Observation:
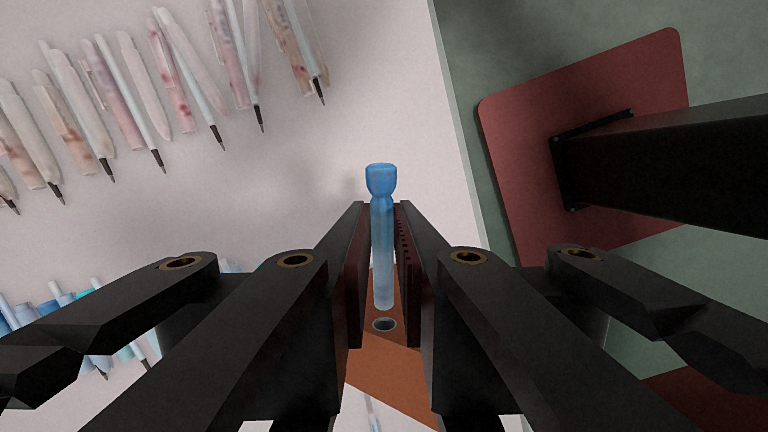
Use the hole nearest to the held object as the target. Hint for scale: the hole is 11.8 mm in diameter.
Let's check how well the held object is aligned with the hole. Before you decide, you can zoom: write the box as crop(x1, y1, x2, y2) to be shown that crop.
crop(330, 220, 460, 350)
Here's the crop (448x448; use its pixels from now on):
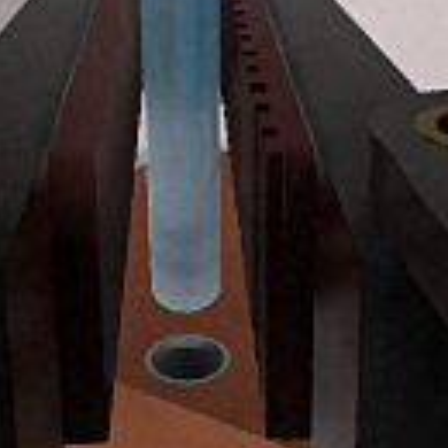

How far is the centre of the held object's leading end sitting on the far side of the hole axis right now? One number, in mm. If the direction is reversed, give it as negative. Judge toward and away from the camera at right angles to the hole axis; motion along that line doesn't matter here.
-3

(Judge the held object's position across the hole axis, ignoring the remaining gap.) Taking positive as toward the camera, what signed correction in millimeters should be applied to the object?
-3 mm

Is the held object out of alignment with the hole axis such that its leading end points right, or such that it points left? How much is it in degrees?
0°

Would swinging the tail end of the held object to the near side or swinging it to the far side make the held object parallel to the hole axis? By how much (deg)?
Far side, 12°

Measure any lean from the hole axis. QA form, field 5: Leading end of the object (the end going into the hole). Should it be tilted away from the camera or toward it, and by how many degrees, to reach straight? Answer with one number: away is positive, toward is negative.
-12°

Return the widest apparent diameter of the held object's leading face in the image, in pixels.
68 px

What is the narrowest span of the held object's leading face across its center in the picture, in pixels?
47 px

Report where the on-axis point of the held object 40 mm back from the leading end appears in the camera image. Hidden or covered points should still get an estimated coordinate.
(181, 61)

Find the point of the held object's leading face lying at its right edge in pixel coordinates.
(220, 286)

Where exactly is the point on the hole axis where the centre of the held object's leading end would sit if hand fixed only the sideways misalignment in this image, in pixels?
(185, 279)

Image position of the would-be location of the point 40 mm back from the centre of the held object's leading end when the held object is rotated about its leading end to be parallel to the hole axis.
(179, 39)
